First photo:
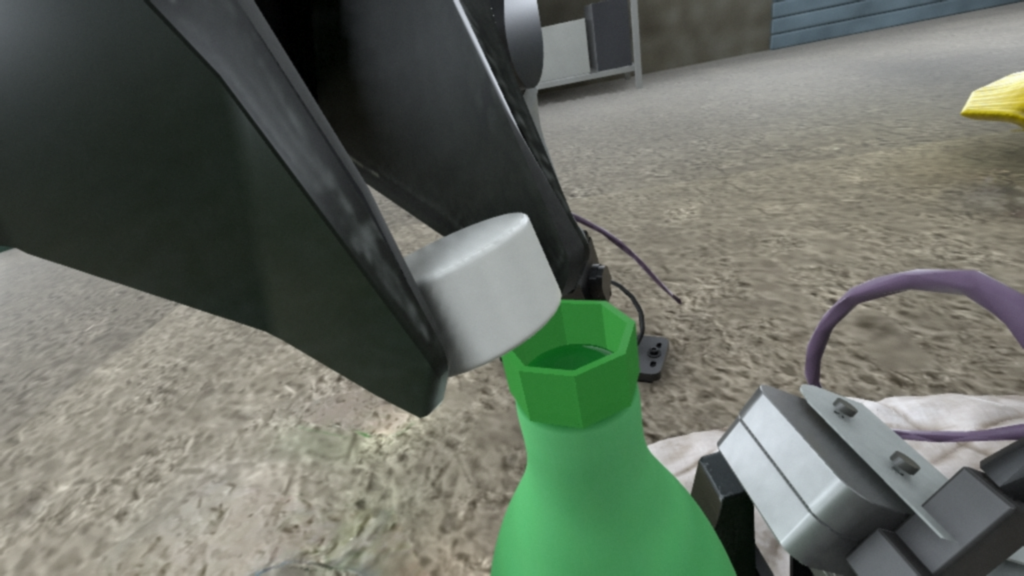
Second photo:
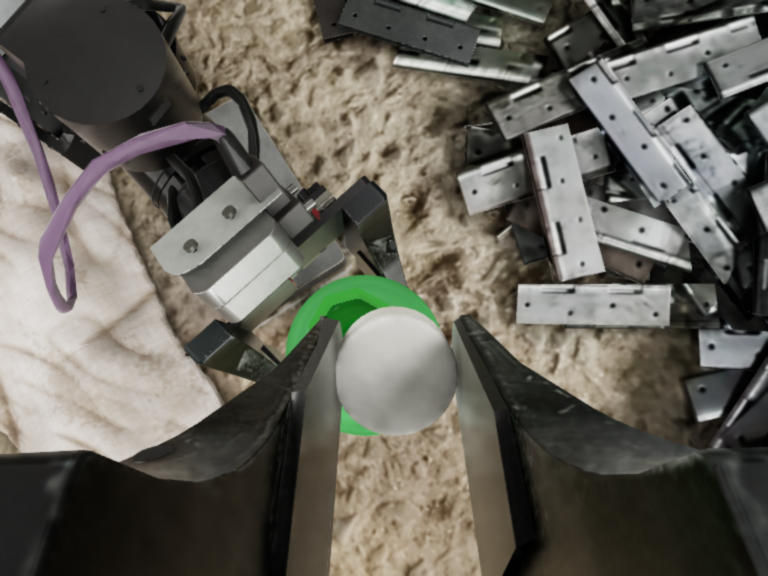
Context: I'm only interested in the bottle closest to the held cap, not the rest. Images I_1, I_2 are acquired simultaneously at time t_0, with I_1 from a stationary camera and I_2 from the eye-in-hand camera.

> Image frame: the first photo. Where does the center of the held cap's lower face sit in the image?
(480, 329)

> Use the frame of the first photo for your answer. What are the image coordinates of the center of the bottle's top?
(566, 332)

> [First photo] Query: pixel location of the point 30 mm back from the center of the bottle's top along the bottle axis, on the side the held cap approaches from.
(538, 168)

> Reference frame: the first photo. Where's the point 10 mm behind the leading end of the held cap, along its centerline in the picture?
(455, 278)

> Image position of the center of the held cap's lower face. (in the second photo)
(394, 361)

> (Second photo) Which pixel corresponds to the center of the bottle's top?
(352, 330)

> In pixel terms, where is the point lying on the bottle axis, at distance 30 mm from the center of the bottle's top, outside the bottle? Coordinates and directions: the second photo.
(343, 317)

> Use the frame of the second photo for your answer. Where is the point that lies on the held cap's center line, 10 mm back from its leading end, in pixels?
(395, 371)

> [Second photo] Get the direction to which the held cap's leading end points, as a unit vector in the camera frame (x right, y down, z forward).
[-0.01, -0.10, 0.99]

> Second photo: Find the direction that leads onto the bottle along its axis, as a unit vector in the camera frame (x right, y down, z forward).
[0.01, 0.18, 0.98]

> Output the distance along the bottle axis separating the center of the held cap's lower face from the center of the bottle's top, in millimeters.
5.9 mm

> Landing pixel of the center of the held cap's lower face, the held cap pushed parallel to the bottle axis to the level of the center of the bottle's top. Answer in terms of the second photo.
(393, 362)

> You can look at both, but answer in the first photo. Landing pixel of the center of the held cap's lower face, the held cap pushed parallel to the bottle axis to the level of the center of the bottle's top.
(488, 357)

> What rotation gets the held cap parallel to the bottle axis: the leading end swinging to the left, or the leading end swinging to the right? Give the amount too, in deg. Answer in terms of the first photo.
left, 12.3 degrees

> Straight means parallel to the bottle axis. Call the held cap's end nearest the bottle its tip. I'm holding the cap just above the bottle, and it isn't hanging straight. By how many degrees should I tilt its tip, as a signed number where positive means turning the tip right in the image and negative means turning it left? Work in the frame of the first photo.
-12.3°

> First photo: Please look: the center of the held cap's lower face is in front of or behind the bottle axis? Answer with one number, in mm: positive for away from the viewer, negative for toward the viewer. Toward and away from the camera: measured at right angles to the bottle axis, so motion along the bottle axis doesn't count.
-2.5

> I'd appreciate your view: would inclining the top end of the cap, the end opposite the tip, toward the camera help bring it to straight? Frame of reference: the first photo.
Yes

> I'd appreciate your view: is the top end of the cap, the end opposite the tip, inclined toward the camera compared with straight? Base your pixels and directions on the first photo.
No

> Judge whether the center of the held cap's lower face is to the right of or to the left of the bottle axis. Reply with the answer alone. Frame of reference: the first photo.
left

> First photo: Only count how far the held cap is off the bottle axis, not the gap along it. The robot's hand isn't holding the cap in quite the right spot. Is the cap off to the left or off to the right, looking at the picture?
It's off to the left.

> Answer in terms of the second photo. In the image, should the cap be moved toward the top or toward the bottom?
Top

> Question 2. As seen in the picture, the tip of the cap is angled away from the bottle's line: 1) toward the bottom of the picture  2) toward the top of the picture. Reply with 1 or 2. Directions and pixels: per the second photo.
2

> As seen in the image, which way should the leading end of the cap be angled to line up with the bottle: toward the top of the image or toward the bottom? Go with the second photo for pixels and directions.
bottom
